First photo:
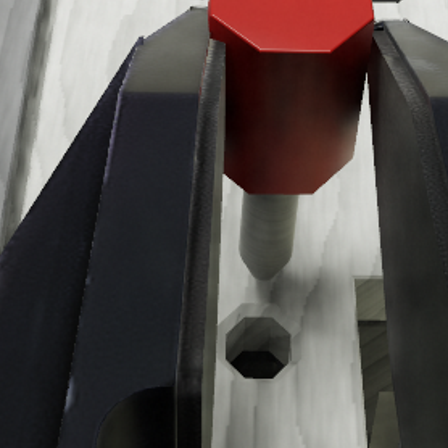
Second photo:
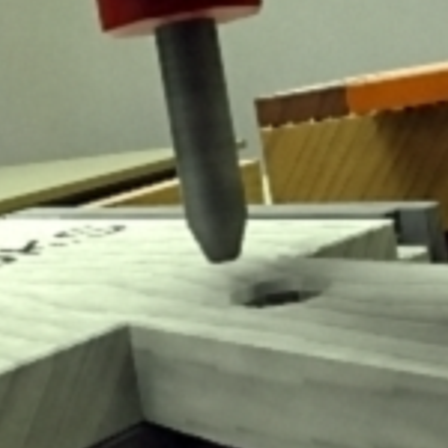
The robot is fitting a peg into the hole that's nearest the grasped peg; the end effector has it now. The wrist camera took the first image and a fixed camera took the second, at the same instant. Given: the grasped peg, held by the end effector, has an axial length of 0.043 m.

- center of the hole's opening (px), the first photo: [258, 341]
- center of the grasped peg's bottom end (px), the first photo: [263, 270]
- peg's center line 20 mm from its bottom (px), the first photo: [275, 154]
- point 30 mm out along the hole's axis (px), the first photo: [271, 168]
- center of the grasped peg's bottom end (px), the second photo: [224, 260]
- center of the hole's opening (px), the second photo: [280, 291]
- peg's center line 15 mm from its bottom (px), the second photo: [198, 105]
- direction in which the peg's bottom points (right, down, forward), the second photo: [0.17, 0.99, -0.02]
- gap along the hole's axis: 2.3 mm
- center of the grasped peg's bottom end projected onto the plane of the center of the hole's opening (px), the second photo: [228, 284]
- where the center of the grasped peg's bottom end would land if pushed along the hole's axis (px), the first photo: [262, 281]
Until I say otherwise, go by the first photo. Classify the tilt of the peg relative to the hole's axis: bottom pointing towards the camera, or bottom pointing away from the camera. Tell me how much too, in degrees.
1° towards
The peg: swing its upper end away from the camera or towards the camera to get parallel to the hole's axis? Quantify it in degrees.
1° towards
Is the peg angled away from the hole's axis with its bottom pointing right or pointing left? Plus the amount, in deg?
1° left
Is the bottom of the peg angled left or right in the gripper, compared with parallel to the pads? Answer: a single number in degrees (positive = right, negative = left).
-3
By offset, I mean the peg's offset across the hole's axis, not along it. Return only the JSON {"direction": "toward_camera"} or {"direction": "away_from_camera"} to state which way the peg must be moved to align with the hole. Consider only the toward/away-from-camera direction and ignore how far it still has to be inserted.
{"direction": "toward_camera"}
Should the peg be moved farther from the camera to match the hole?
No
